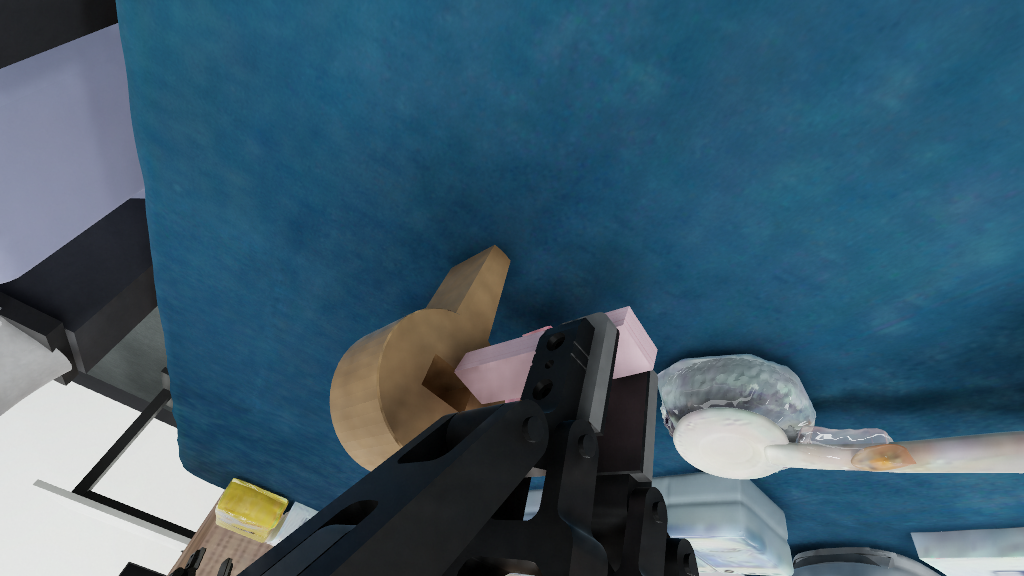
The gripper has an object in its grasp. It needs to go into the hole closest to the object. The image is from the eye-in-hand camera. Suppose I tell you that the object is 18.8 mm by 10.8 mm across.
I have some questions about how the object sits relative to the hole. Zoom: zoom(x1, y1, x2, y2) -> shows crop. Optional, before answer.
zoom(380, 300, 570, 490)
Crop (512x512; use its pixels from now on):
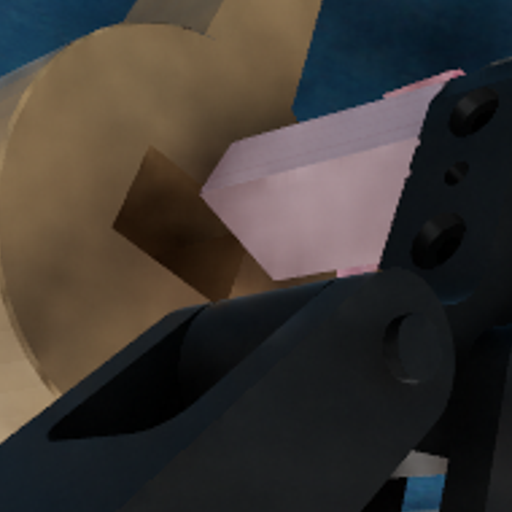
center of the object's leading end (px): [253, 211]
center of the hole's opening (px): [186, 227]
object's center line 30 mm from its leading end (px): [402, 176]
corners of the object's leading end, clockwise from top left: [232, 142], [303, 227], [274, 280], [198, 193]
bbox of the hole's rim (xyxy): [111, 144, 254, 311]
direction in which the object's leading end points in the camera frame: [-0.73, 0.28, 0.62]
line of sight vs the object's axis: 44°
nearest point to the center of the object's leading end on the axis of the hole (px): [198, 224]
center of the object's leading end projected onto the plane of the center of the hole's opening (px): [241, 214]
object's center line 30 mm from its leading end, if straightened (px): [399, 168]
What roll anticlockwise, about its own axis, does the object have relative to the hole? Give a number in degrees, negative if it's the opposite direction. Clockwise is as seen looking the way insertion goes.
-10
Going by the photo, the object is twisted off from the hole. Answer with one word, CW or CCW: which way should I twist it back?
CCW
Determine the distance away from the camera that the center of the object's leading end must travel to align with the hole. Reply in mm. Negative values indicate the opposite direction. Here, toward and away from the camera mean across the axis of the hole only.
-11.0
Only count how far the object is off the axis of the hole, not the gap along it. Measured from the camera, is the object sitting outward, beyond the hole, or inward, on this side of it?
Outward
